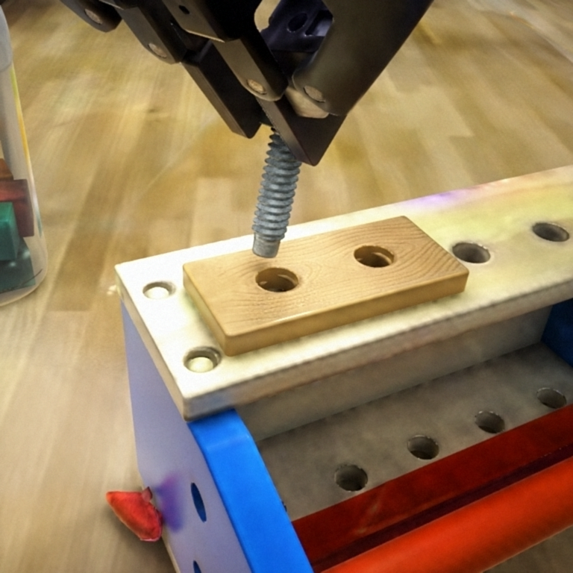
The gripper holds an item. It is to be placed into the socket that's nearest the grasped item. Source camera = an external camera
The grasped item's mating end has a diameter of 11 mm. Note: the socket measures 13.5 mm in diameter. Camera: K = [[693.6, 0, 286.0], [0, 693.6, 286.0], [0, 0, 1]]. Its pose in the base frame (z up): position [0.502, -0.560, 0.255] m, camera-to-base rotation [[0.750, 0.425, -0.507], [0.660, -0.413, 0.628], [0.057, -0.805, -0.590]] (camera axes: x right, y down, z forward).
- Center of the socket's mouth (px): (277, 279)
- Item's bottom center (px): (264, 253)
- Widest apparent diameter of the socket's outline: 42 px
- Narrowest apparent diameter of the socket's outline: 25 px
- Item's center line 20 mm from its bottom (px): (276, 195)
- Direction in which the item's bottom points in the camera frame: [-0.20, 0.89, 0.41]
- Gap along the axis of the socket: 5 mm
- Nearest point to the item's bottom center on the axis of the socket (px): (277, 266)
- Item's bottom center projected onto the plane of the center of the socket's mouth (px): (263, 265)
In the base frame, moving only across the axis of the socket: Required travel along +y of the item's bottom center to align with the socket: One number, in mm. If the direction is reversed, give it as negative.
-2
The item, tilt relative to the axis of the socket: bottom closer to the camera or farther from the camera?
Closer
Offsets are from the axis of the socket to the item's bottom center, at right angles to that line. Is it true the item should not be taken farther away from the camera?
Yes
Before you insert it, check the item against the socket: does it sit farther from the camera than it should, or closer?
Farther
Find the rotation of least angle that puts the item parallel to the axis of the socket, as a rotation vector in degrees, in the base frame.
[14, 1, 0]
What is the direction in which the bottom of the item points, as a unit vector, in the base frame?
[0.02, -0.24, -0.97]
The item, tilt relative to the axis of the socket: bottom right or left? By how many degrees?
8° left
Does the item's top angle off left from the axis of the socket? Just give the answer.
No
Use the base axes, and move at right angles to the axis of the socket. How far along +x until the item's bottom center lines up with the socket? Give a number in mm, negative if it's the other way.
8
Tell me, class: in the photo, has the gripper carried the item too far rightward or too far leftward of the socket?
It has carried it too far leftward.
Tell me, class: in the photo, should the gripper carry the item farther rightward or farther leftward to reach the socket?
It should carry it farther rightward.
